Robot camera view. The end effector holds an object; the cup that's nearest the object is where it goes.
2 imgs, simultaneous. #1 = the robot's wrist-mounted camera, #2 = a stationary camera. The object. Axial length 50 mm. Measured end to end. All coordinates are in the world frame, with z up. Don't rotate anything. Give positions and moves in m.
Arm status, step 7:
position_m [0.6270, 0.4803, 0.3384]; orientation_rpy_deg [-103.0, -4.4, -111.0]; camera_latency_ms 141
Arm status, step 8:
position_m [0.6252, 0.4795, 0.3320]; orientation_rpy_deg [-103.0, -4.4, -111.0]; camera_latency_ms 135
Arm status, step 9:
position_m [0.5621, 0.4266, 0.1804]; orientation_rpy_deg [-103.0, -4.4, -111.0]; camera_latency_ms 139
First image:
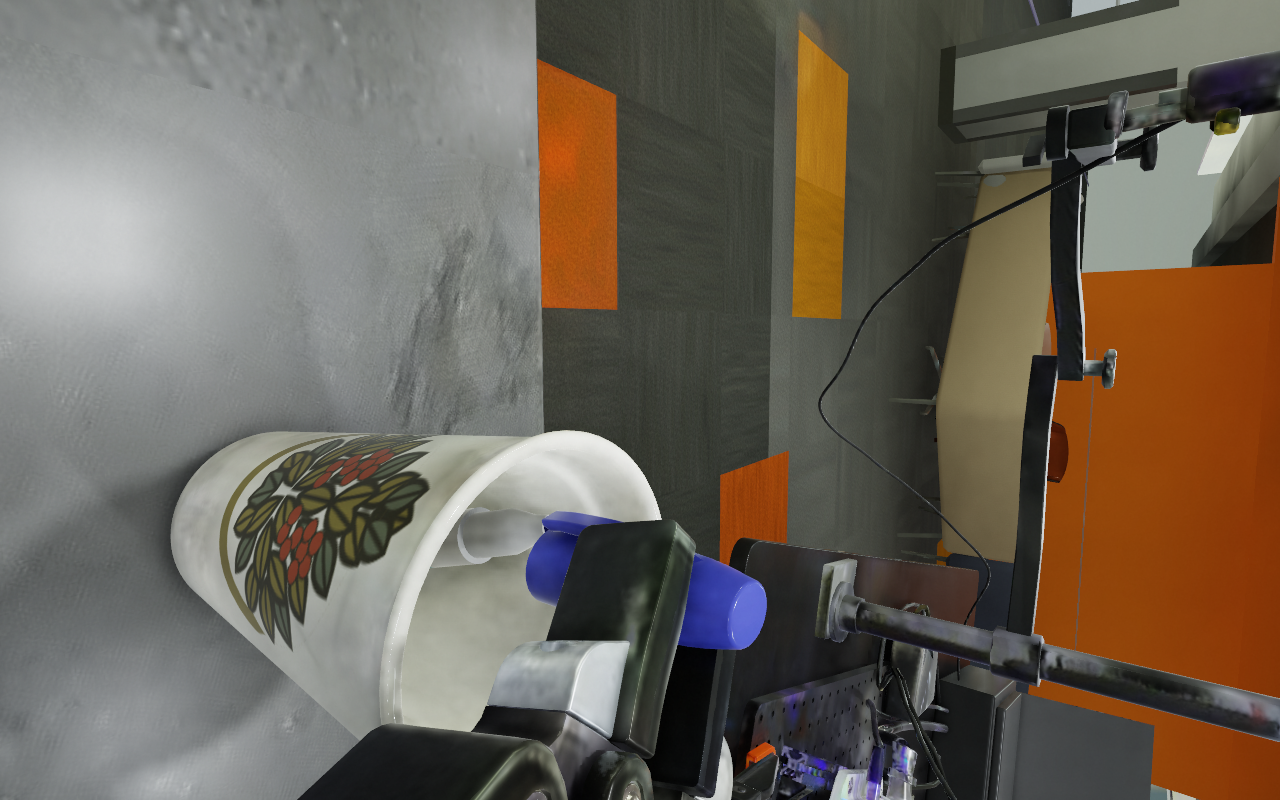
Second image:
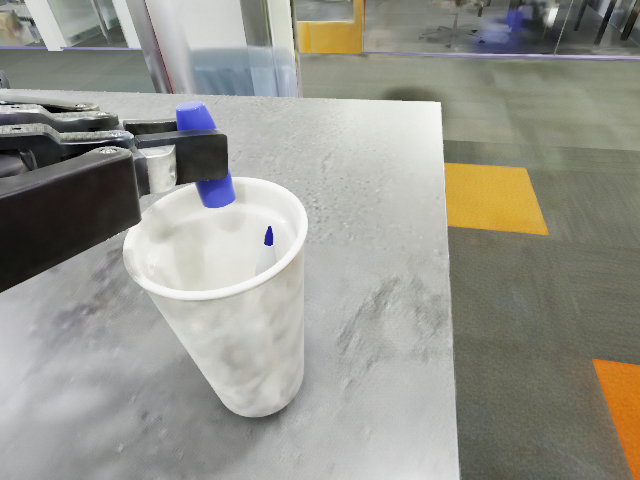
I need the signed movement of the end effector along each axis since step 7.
[-0.0649, -0.0537, -0.1580]
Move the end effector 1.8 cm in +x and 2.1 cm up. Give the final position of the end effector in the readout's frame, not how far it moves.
[0.5801, 0.4266, 0.2014]
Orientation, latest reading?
[-103.0, -4.4, -111.0]
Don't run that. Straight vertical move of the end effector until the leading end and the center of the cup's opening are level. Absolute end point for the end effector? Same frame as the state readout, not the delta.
[0.5621, 0.4266, 0.1767]
